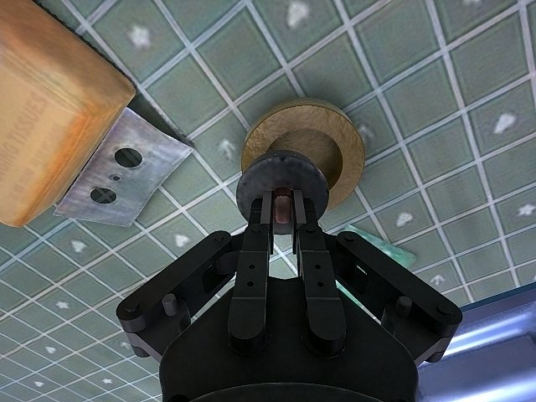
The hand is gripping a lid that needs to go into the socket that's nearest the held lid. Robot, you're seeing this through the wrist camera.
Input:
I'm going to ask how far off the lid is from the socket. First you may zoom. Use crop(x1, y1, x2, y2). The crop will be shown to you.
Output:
crop(170, 60, 370, 260)
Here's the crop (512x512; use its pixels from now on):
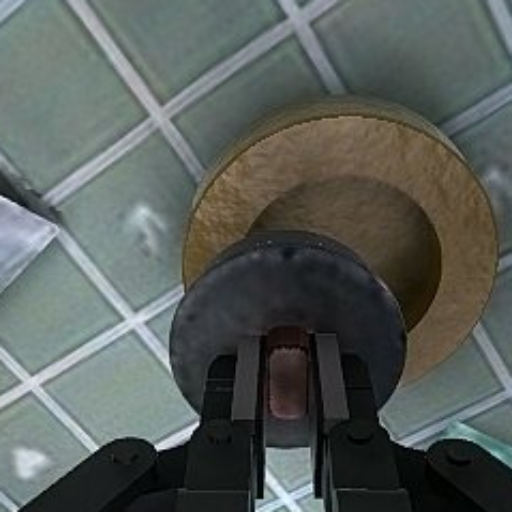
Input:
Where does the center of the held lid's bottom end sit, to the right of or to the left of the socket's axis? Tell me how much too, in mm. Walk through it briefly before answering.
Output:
Leading end at [286, 323], socket at [339, 274]
Gap along the axis ≈ 27.3 mm
Pushed straight in, it lands at [283, 278]
Its miss has a component of 55.3 px to the left
Scale that way ≈ 3.31 px/mm
Offset = 55.3 / 3.31 = 16.7 mm
Answer: left, 16.7 mm
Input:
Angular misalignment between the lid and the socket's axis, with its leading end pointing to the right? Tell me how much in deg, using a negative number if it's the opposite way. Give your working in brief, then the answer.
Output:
Leading end at [286, 323]
20 mm back along its center line: [287, 362]
If it were straight, that would be at [288, 362]
The difference has a component of 0.5 px to the left
At about 3.97 px/mm, that's 0.5 / 3.97 = 0.1 mm
Its tail end leans asin(0.1 / 20) = 0° that way
Answer: 0
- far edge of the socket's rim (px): [347, 360]
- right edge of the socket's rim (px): [442, 261]
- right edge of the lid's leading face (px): [387, 310]
